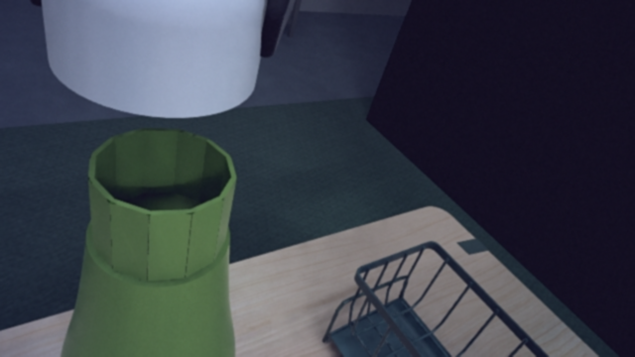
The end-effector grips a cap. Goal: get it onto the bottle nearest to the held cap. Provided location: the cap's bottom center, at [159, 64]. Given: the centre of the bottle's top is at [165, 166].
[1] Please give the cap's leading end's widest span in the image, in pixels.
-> 208 px
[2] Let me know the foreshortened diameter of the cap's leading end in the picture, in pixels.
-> 93 px
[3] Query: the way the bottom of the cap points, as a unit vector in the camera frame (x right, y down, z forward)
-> [-0.25, 0.76, 0.61]
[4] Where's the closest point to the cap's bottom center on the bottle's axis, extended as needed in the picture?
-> [171, 64]
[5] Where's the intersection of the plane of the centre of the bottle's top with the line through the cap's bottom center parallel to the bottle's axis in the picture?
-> [155, 167]
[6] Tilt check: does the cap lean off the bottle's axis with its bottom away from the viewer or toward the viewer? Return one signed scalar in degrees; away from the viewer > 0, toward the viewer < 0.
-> 1
